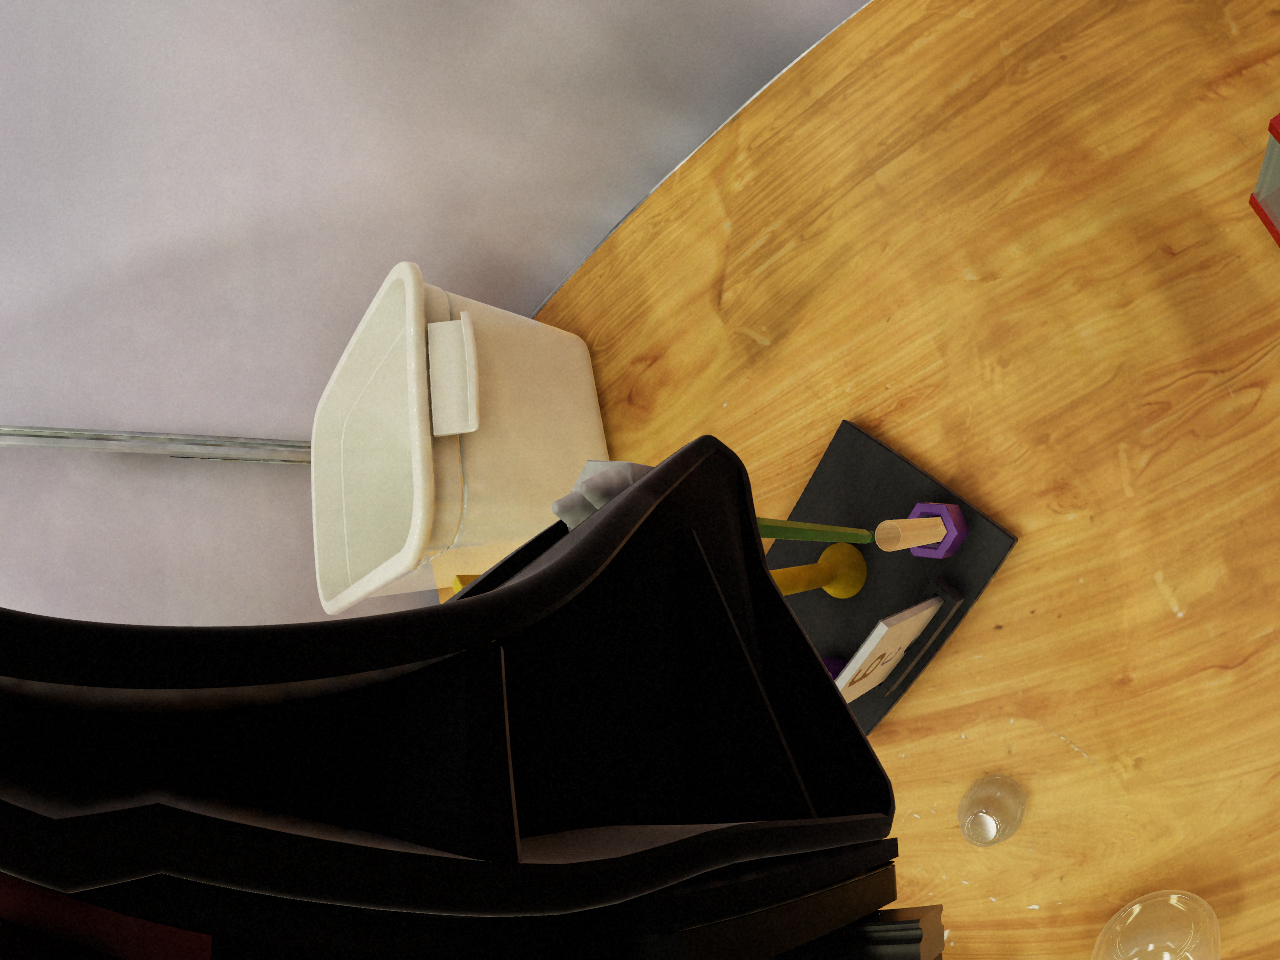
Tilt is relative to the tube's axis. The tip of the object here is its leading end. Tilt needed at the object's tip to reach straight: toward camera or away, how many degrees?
Toward, 5°
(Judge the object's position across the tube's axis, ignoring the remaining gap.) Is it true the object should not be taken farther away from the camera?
Yes
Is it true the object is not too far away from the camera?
No
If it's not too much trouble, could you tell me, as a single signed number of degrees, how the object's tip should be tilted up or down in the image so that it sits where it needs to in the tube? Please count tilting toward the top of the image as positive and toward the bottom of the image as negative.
+4°
